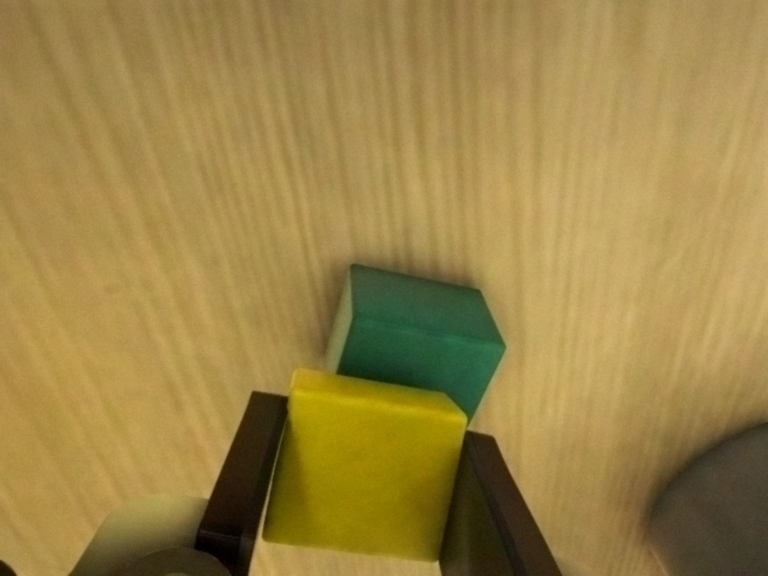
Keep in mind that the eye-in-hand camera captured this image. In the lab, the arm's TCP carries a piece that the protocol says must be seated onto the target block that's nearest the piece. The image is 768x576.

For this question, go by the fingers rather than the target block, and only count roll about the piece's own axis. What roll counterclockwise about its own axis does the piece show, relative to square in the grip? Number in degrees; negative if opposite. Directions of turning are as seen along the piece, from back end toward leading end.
2
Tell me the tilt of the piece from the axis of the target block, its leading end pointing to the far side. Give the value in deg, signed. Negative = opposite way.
27
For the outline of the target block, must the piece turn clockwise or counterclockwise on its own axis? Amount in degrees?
clockwise, 1°
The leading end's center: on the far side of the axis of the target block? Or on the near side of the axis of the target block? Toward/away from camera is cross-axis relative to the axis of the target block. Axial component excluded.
far side
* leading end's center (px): (359, 444)
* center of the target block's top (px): (411, 390)
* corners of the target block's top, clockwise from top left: (352, 317), (510, 346), (459, 450), (319, 430)
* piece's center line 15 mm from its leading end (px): (366, 474)
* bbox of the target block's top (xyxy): [319, 317, 510, 450]
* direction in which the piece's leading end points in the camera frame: [-0.13, -0.05, 0.99]
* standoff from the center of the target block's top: 10 mm
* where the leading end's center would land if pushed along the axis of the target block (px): (357, 409)
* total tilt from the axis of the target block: 28°
